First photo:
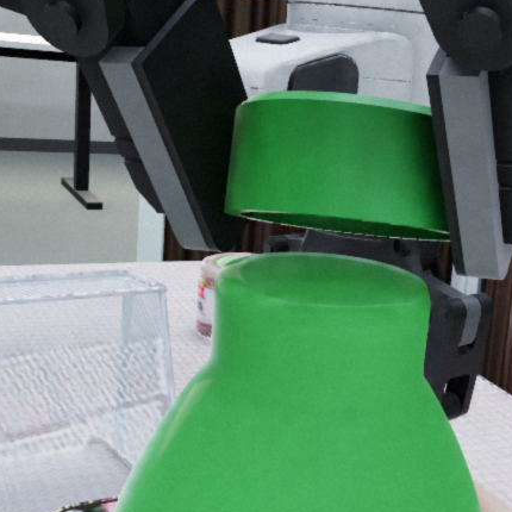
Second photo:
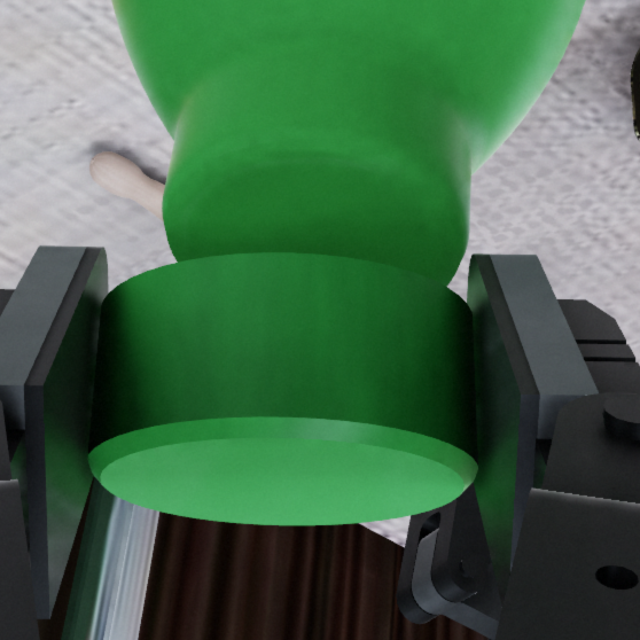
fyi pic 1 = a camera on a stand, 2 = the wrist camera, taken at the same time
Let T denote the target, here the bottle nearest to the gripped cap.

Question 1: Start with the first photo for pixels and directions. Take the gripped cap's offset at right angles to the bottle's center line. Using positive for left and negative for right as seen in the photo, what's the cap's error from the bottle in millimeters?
-3 mm
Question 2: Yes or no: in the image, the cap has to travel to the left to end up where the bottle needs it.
Yes
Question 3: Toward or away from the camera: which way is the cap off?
Away from the camera
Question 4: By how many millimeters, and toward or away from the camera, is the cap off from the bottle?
3 mm away from the camera.
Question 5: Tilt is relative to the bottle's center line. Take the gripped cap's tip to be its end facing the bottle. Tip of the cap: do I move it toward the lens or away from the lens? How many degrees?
Away from the lens, 15°
